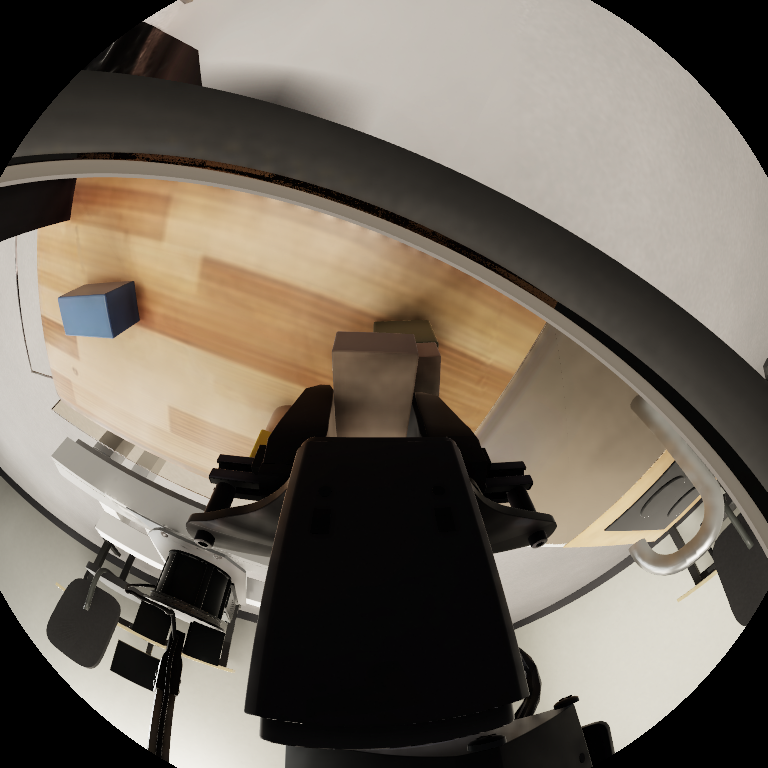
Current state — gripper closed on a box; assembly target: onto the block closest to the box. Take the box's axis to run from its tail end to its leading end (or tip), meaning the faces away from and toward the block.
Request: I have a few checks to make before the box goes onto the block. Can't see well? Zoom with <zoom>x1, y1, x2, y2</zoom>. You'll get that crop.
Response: <zoom>210, 220, 480, 490</zoom>
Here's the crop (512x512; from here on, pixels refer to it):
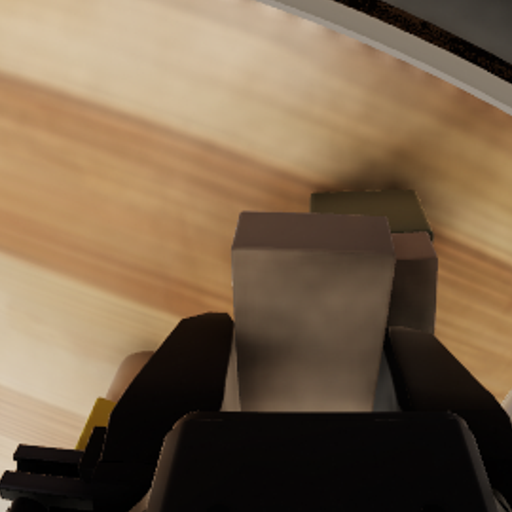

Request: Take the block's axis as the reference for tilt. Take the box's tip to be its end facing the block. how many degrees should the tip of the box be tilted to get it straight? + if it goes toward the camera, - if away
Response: -5°

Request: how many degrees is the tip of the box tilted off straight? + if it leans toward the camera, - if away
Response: +5°

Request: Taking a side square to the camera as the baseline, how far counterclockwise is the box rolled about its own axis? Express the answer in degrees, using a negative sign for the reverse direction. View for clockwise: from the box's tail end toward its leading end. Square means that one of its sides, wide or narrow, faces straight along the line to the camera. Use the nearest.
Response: -2

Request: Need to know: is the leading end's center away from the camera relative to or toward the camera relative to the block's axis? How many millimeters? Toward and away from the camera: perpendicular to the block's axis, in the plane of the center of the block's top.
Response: 0 mm

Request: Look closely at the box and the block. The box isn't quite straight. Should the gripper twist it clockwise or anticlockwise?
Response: anticlockwise

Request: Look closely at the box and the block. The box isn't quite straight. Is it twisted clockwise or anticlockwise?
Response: clockwise

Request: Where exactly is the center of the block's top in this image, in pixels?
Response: (372, 319)

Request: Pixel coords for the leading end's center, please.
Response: (308, 333)

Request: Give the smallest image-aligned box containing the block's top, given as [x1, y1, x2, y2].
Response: [301, 257, 440, 375]

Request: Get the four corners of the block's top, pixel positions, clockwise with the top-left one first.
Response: (301, 263), (440, 257), (434, 368), (311, 375)

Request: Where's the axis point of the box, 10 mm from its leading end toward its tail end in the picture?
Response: (307, 363)

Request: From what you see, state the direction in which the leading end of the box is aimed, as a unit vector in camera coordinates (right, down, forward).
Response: [-0.03, -0.59, 0.80]

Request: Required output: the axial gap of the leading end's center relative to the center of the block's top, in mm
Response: 4

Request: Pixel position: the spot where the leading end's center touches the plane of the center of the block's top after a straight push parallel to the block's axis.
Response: (308, 324)

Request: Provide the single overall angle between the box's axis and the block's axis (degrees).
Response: 5
